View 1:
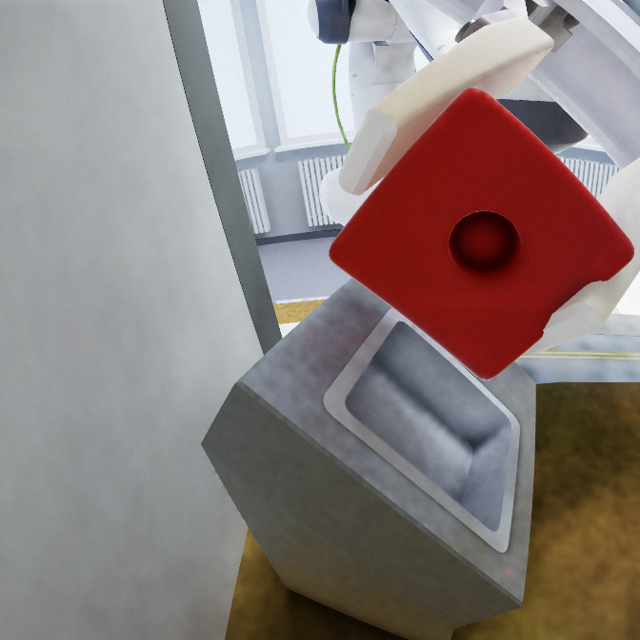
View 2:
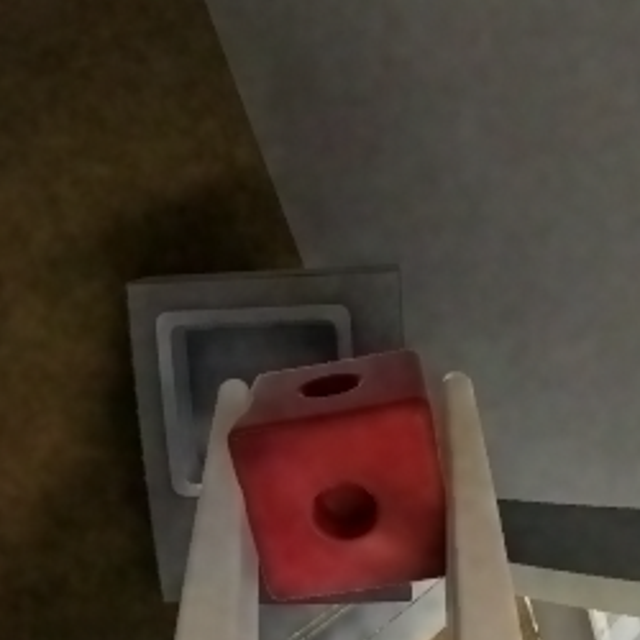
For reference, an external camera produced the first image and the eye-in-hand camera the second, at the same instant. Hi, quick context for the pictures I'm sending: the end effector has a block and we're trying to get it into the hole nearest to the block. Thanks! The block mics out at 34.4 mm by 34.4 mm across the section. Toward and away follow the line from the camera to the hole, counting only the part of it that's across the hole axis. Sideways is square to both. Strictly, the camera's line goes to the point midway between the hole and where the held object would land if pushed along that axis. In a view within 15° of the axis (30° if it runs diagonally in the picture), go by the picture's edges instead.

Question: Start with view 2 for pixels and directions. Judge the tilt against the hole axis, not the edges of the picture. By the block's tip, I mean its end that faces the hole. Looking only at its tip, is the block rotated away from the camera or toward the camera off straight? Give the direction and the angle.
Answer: Toward the camera, 5°
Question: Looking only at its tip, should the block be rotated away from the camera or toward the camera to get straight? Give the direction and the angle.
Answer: Away from the camera, 5°
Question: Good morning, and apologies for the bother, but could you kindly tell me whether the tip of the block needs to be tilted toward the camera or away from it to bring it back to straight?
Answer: Away
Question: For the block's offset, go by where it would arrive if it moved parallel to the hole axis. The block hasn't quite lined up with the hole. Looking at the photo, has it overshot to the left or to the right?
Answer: It has overshot to the right.
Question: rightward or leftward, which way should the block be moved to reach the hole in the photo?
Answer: leftward
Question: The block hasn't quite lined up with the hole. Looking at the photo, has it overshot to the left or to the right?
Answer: It has overshot to the right.
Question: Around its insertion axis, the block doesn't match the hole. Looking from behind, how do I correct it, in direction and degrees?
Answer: Clockwise by 8°
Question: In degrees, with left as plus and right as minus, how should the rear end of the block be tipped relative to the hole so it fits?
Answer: +2°
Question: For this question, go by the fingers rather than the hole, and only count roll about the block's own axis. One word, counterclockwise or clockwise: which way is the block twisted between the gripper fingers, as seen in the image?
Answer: counterclockwise
